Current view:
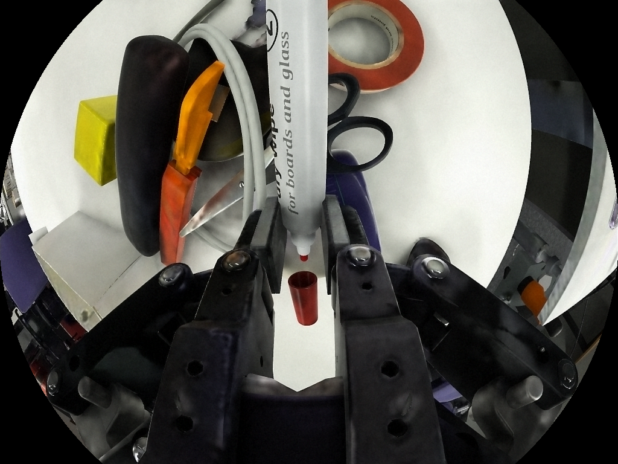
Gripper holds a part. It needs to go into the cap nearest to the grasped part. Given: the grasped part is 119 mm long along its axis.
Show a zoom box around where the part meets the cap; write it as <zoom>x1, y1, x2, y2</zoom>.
<zoom>250, 180, 380, 310</zoom>
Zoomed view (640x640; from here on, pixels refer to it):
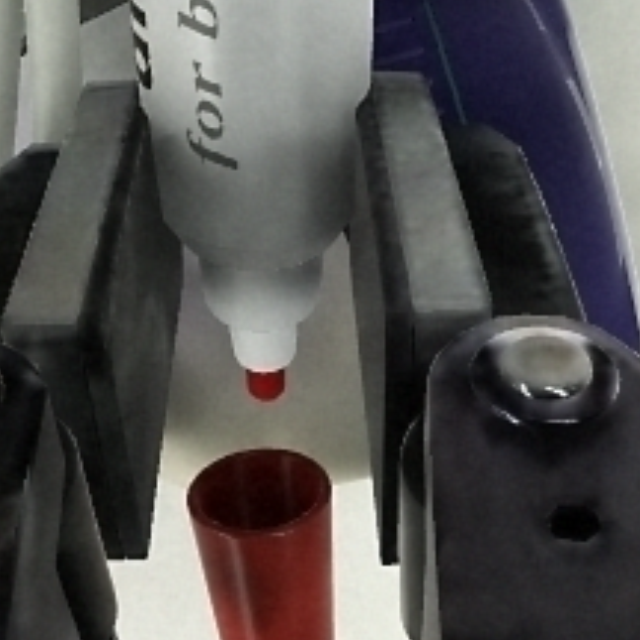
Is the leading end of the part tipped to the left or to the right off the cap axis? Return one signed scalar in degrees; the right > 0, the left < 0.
-3
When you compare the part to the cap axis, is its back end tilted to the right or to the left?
right
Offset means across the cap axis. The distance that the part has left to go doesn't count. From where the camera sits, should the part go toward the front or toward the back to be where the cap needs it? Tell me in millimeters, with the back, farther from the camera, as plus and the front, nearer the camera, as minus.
-7.3 mm
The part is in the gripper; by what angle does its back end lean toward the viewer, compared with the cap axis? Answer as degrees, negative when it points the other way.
15
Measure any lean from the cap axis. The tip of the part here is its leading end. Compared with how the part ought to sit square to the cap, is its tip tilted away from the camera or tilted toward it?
Away from the camera
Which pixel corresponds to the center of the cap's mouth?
(258, 488)
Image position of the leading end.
(266, 393)
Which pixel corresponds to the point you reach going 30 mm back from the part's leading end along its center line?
(257, 152)
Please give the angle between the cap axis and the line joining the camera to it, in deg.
53°
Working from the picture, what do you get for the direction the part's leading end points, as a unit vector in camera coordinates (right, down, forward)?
[0.01, 0.77, 0.64]
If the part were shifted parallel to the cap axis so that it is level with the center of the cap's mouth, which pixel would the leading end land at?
(272, 445)
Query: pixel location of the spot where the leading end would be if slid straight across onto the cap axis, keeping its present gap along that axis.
(251, 435)
